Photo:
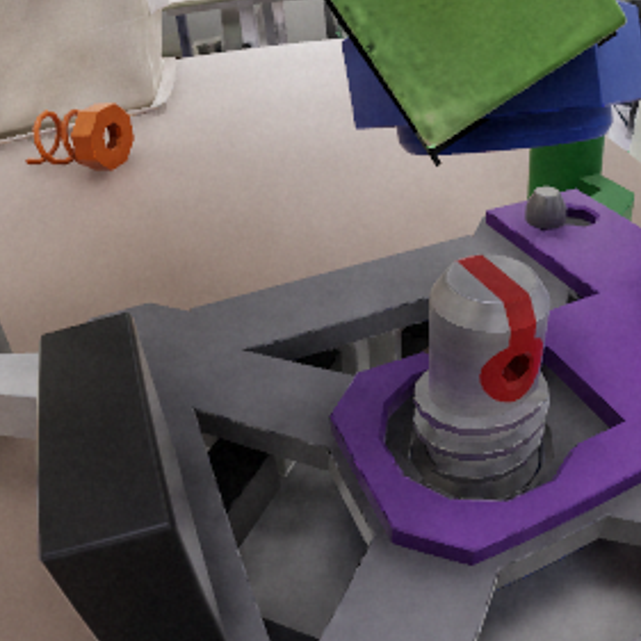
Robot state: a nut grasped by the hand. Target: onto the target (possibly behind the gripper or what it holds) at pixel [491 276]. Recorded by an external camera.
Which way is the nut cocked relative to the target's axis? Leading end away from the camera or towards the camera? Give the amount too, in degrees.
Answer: towards, 15°

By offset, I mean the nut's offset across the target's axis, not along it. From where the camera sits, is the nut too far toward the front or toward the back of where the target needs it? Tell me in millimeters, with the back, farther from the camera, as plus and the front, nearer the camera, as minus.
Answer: +8 mm

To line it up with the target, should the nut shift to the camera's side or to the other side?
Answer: the camera's side

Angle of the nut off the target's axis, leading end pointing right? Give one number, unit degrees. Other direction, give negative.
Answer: 8

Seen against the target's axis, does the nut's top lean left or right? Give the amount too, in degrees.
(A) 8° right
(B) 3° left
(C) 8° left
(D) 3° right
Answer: C
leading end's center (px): [507, 141]
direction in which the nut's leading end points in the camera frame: [0.17, 0.95, 0.26]
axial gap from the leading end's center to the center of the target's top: 15 mm
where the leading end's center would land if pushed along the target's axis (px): [502, 247]
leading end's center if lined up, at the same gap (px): [496, 163]
